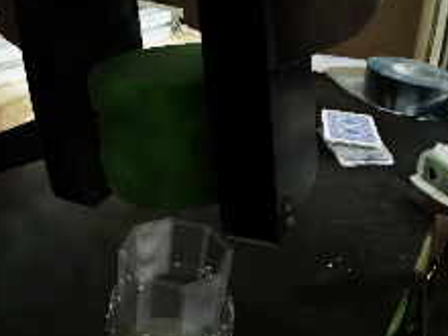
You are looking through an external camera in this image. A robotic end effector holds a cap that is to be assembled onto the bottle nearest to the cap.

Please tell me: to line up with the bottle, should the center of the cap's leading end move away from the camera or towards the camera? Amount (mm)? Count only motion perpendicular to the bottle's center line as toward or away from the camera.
away, 0.2 mm

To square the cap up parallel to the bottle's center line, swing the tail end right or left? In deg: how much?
right, 11°

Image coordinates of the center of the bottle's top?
[177, 251]

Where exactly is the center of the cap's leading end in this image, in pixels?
[186, 168]

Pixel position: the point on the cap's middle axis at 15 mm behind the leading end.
[175, 76]

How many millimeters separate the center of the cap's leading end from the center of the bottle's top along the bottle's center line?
17.4 mm

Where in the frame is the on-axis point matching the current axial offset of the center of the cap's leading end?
[185, 167]

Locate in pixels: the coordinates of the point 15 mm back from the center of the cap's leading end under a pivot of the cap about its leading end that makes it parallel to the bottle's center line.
[195, 78]

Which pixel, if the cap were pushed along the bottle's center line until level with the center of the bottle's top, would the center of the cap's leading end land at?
[177, 251]
